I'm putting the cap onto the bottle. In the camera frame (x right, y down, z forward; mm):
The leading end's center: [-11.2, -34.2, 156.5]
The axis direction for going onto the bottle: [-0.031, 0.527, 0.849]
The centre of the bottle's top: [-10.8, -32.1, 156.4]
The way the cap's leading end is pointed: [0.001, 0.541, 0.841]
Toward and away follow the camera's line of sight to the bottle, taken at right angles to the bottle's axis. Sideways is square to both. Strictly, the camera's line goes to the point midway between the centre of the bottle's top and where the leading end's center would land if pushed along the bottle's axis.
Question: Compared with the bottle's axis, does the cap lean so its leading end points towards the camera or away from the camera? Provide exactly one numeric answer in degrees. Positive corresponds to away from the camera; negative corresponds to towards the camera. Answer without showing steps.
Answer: -1

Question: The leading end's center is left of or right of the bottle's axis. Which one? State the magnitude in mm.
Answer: 0 mm

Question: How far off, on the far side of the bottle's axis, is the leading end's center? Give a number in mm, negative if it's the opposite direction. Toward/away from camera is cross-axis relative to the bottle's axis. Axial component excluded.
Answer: +2

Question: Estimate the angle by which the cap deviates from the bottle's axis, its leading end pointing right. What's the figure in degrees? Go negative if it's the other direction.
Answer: +2
